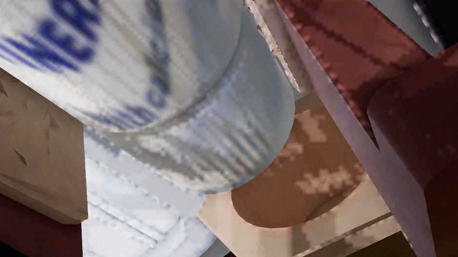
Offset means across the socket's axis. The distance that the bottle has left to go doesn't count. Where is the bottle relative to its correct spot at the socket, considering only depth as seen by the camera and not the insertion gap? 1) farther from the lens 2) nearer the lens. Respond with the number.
1

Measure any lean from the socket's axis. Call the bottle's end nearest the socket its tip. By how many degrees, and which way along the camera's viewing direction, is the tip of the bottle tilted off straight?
22.9° away from the camera

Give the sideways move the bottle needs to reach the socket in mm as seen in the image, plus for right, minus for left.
+10.6 mm

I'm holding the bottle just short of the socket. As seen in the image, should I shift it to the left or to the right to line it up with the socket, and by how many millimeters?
To the right, 10.6 mm

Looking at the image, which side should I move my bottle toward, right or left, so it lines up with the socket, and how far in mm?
Right, 10.6 mm
